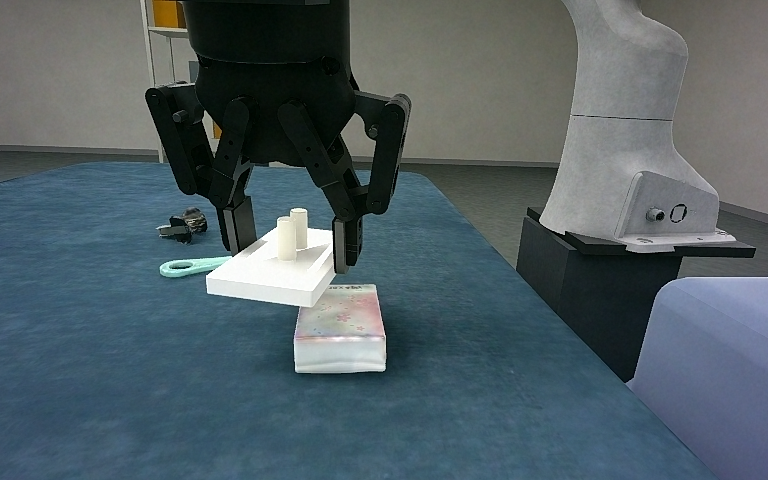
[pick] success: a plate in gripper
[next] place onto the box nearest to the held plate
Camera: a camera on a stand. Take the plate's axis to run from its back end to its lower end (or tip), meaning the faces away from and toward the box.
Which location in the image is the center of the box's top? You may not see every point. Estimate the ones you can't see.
(339, 306)
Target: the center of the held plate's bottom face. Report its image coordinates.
(292, 266)
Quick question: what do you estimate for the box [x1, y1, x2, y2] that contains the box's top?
[292, 283, 386, 338]
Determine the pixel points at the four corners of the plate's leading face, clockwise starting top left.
(206, 293), (279, 237), (356, 246), (312, 308)
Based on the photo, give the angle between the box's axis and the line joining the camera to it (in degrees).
63 deg
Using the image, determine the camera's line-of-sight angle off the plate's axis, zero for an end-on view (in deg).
67 deg
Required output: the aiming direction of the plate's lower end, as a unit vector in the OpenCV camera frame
[-0.06, 0.95, 0.32]
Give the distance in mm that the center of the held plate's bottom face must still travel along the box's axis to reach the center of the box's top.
24.8 mm
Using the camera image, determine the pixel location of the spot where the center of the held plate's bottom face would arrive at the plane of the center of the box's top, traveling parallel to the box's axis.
(293, 301)
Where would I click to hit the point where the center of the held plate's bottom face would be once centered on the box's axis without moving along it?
(339, 271)
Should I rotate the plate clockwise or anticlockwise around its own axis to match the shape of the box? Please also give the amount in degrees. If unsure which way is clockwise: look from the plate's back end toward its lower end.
Anticlockwise, 16 deg
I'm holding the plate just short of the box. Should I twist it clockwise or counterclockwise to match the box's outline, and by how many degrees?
Counterclockwise, 16 degrees.
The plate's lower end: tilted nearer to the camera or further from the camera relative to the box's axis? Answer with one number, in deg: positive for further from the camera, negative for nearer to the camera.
1
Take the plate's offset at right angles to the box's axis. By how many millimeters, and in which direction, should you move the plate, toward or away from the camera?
9.0 mm toward the camera
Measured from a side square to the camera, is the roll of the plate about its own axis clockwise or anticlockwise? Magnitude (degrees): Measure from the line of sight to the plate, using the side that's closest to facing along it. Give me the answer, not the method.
Clockwise, 21 deg
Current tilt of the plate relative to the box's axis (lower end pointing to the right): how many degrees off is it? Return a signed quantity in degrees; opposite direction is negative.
-1
